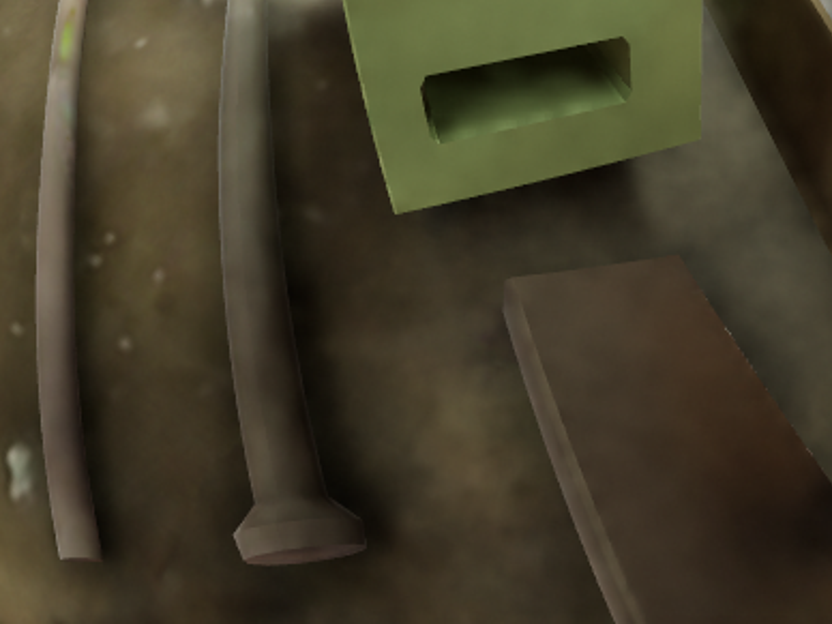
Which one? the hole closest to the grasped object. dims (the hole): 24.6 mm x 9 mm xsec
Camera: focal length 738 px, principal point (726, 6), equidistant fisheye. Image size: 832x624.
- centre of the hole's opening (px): (530, 90)
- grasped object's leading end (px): (592, 281)
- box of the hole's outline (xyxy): [418, 34, 632, 145]
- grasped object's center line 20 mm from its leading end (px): (653, 411)
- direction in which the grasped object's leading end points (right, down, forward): [-0.43, -0.40, 0.81]
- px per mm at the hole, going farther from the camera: 7.5
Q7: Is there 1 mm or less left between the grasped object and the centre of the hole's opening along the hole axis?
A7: no
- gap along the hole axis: 11 mm
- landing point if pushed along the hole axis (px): (563, 224)
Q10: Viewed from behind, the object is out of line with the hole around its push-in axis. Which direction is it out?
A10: Clockwise
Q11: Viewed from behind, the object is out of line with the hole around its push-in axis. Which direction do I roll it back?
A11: Counterclockwise
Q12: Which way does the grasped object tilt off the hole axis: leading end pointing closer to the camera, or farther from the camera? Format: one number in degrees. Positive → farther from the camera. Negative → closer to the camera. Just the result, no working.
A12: -0.3
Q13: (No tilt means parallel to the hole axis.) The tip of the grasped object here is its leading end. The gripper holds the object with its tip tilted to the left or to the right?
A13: The tip is tilted to the right.
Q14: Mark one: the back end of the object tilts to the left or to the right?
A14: left
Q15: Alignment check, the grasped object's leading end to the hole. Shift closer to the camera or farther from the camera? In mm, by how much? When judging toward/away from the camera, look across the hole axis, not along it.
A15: 21 mm closer
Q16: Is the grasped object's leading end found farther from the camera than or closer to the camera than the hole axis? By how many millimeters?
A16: 21 mm farther
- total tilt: 2.4 deg
